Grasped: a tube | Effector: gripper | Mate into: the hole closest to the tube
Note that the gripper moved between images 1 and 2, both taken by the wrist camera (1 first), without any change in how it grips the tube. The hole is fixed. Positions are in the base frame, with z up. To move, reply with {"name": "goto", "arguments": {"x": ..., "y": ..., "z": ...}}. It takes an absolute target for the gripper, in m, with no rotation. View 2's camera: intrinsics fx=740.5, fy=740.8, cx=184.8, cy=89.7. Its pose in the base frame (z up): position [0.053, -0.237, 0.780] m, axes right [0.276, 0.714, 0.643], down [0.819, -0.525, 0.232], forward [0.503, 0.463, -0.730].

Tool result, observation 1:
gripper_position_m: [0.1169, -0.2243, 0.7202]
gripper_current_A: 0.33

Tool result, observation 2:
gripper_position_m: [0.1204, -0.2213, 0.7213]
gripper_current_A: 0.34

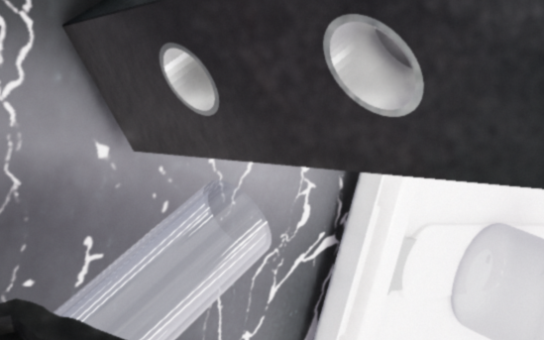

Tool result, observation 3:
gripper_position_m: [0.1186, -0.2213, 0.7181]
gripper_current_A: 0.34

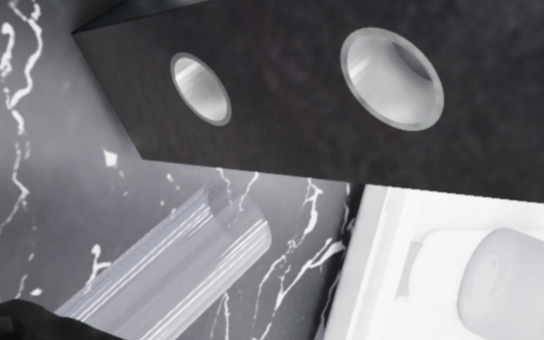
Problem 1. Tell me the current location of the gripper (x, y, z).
[0.1186, -0.2213, 0.7181]
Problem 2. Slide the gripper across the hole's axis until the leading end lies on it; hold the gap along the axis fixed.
{"name": "goto", "arguments": {"x": 0.1170, "y": -0.2213, "z": 0.7195}}
